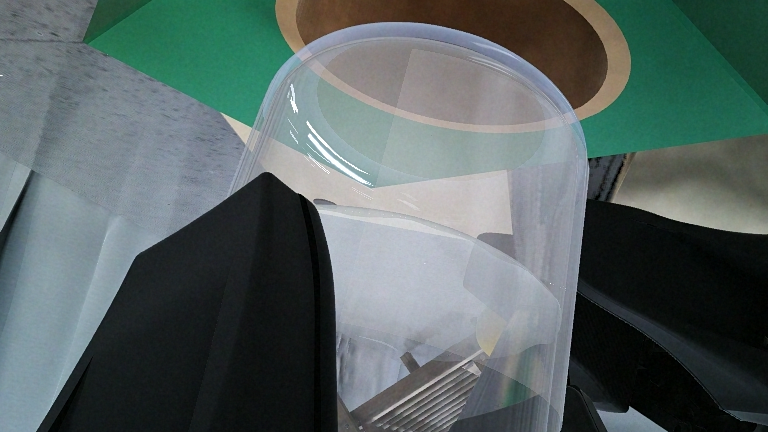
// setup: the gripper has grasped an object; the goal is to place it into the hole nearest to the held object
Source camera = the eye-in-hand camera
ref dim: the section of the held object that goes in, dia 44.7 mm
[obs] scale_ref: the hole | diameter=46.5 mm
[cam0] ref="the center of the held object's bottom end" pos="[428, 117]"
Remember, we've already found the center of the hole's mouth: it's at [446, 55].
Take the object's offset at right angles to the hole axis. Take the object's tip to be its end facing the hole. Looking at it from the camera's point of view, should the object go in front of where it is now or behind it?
behind
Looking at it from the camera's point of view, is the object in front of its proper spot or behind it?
front
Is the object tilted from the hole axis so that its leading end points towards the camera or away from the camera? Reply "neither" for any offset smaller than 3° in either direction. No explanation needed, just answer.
Away
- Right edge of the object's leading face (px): [568, 149]
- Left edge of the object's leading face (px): [289, 85]
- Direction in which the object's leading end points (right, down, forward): [0.22, -0.86, 0.46]
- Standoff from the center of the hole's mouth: 12.1 mm
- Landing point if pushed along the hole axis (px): [445, 42]
